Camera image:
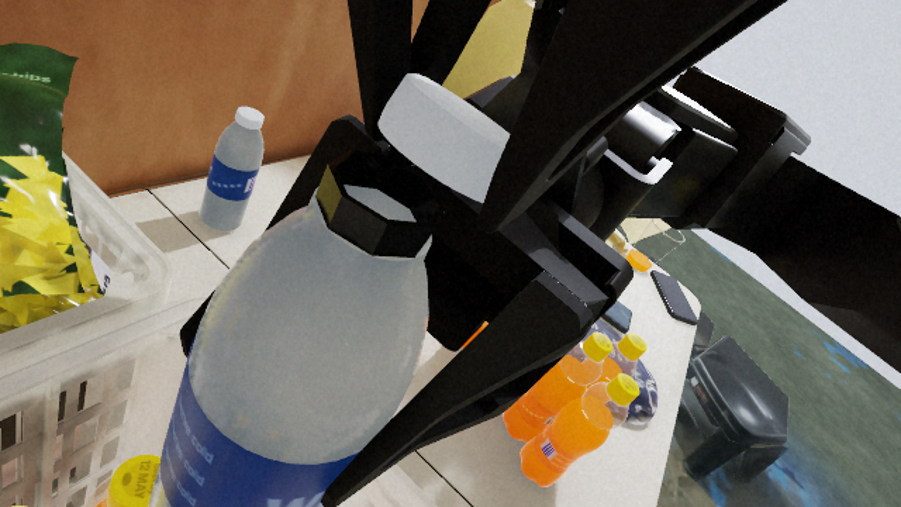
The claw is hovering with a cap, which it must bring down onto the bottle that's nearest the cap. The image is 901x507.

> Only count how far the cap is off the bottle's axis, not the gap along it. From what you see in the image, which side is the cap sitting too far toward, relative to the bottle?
The right

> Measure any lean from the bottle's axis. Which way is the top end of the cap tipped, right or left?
It's tipped right.

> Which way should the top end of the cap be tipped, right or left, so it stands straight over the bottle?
It should be tipped left.

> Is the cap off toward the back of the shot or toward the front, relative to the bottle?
Toward the back

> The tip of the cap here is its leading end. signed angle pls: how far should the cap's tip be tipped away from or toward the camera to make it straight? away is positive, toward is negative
+13°

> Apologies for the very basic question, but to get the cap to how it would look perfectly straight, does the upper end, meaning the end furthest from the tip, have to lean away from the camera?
No

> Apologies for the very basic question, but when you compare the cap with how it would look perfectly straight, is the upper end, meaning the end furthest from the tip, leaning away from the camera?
Yes
